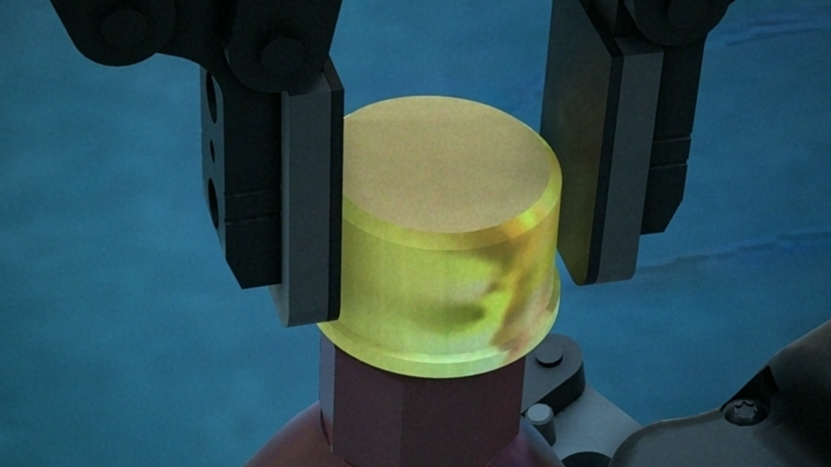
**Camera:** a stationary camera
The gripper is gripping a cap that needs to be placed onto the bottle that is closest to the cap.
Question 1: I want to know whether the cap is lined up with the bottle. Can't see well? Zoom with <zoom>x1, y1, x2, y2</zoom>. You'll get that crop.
<zoom>220, 57, 630, 467</zoom>
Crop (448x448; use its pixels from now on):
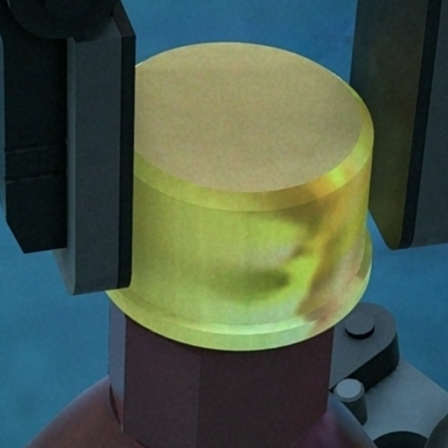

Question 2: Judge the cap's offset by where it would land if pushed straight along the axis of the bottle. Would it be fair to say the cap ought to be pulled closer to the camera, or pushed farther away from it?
pushed

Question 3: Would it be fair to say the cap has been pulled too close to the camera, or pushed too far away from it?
pulled

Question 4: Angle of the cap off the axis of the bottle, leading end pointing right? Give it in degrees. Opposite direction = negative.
-1

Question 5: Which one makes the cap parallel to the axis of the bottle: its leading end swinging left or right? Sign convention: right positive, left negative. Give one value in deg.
1

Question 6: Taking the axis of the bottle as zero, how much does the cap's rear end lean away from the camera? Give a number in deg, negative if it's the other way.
0
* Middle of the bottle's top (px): [224, 280]
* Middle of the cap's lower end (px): [232, 261]
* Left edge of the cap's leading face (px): [94, 252]
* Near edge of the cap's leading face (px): [227, 355]
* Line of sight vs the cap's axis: 49°
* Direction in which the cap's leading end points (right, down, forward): [-0.05, 0.76, 0.64]
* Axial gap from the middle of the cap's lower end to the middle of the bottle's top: 4.3 mm
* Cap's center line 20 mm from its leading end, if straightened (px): [239, 131]
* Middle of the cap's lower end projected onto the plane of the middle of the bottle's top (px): [231, 287]
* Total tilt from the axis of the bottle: 1°
